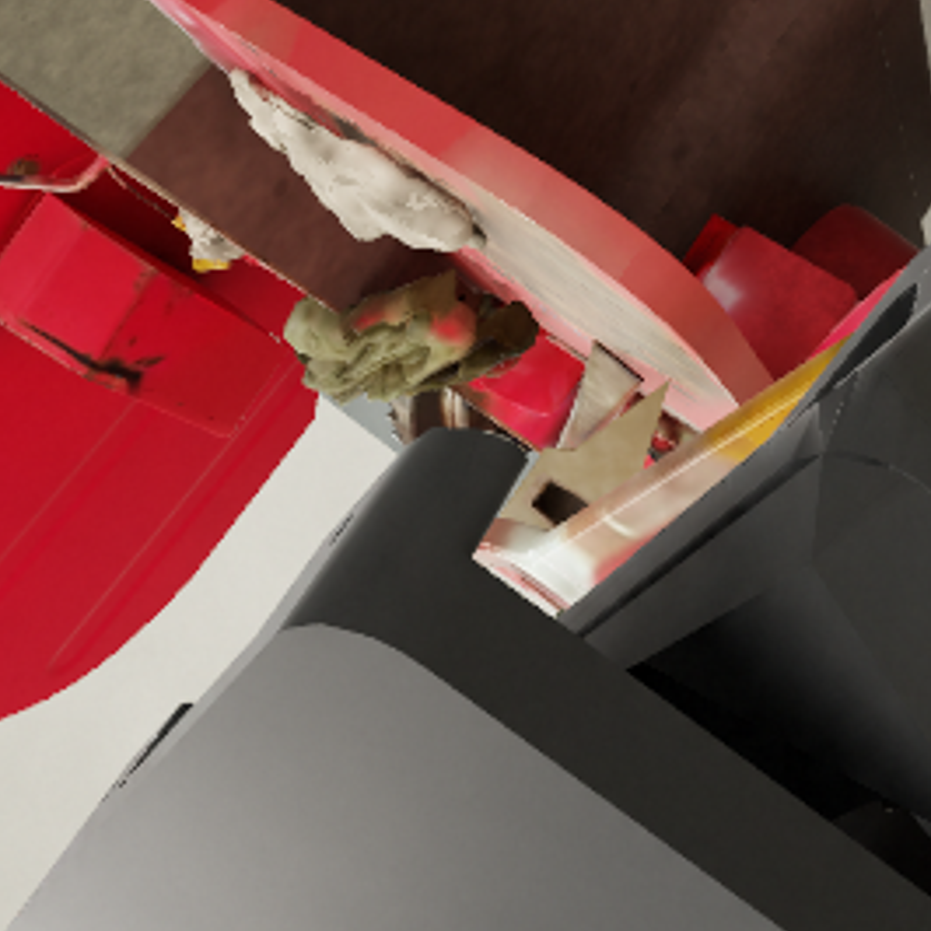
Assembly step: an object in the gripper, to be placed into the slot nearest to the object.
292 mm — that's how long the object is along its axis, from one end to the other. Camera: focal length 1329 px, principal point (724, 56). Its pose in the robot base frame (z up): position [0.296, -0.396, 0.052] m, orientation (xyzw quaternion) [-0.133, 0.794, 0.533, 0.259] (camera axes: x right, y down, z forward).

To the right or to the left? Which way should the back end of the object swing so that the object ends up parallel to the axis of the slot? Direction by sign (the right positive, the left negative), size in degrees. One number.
-23
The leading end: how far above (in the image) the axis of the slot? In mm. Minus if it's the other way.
-11
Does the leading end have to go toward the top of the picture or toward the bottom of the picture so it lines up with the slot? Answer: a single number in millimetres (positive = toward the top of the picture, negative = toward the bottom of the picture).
11
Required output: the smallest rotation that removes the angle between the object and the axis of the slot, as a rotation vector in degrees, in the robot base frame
[-25, 4, 11]
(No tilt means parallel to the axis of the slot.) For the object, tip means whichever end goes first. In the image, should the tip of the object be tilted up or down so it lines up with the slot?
up
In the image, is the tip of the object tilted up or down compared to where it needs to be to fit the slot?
down
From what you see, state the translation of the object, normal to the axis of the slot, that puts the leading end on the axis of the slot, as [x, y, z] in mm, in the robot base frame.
[1.9, -0.3, -12.0]
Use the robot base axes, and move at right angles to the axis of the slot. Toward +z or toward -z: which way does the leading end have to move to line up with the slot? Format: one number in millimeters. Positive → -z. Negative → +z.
12
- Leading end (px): (514, 596)
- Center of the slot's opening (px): (577, 519)
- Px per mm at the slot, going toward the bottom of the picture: 2.5
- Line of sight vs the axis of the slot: 2°
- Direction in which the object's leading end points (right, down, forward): [-0.45, 0.50, 0.74]
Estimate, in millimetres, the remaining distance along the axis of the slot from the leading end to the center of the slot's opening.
Hard to tell when looking along the axis: probably 230 to 290 mm. A side view would help.
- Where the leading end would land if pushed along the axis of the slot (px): (564, 547)
